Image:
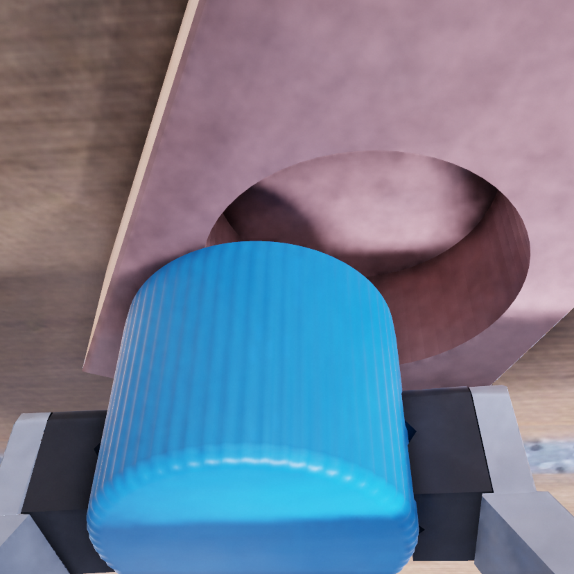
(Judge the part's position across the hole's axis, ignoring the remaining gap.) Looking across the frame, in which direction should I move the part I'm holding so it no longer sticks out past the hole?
To the right.
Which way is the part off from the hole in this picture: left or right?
left
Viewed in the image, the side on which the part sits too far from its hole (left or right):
Left
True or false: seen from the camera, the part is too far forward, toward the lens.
False
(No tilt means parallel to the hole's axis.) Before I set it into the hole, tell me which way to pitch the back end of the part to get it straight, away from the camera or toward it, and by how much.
Away from the camera by 4.2°
